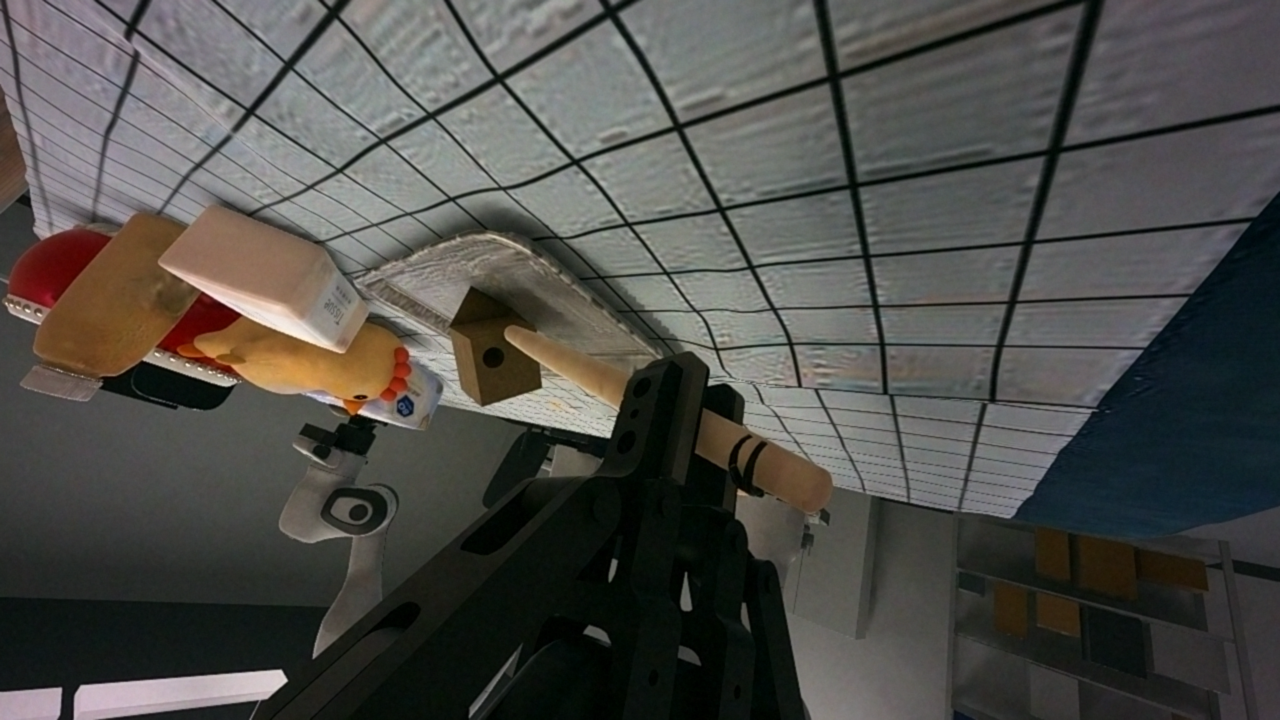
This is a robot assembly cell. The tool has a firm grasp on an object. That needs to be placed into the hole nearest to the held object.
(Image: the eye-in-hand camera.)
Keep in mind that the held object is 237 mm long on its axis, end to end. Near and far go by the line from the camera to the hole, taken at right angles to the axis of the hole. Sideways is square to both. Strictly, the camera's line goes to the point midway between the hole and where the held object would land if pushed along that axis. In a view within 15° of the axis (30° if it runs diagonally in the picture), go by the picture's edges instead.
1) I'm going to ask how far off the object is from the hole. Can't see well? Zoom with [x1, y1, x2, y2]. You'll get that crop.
[430, 270, 570, 410]
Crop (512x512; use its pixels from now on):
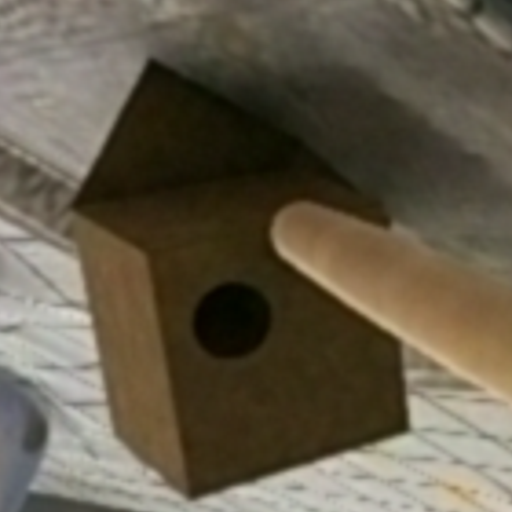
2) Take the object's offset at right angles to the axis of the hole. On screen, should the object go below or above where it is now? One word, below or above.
below
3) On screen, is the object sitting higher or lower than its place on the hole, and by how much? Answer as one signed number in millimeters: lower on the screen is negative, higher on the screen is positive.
+20.7 mm
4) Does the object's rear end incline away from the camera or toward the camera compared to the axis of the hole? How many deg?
Toward, 9°
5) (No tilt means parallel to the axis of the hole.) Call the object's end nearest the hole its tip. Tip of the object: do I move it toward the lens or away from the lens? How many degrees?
Toward the lens, 9°
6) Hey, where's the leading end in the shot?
(302, 231)
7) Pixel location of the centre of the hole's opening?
(233, 320)
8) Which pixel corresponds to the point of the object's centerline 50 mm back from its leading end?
(386, 274)
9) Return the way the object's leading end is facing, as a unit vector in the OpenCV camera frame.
[-0.52, -0.19, 0.83]
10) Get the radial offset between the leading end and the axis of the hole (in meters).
0.0207 m
